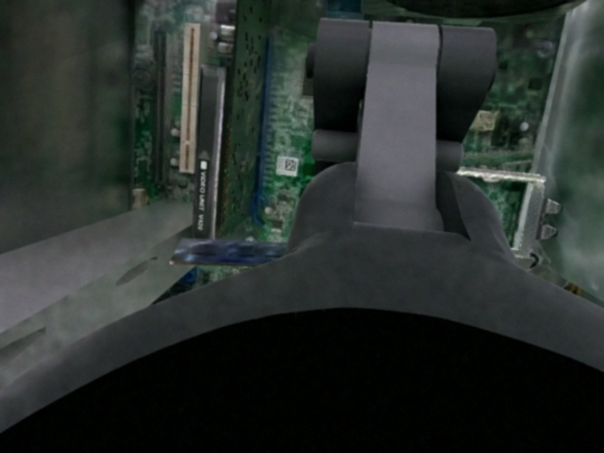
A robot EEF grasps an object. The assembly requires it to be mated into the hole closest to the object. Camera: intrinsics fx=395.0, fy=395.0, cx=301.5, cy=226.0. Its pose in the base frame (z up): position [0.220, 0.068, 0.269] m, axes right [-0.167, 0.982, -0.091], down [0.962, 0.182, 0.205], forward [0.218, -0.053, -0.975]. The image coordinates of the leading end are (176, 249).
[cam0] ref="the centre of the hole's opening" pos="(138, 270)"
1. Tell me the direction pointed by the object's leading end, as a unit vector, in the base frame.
[0.08, -0.97, 0.25]

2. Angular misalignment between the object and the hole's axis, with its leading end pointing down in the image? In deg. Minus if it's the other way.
6

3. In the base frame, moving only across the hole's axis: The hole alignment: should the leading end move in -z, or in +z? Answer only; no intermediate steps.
+z

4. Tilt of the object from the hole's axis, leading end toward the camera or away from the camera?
Toward

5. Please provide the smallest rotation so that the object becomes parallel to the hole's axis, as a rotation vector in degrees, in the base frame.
[14, 1, -1]

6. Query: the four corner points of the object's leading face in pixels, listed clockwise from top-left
(182, 238), (181, 240), (170, 264), (170, 260)

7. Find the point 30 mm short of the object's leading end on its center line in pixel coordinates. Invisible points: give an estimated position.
(256, 252)

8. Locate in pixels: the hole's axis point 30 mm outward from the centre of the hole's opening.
(216, 280)

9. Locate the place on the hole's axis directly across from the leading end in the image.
(172, 274)

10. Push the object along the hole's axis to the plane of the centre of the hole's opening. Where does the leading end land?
(143, 245)

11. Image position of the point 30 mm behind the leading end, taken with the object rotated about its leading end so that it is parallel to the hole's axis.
(254, 260)
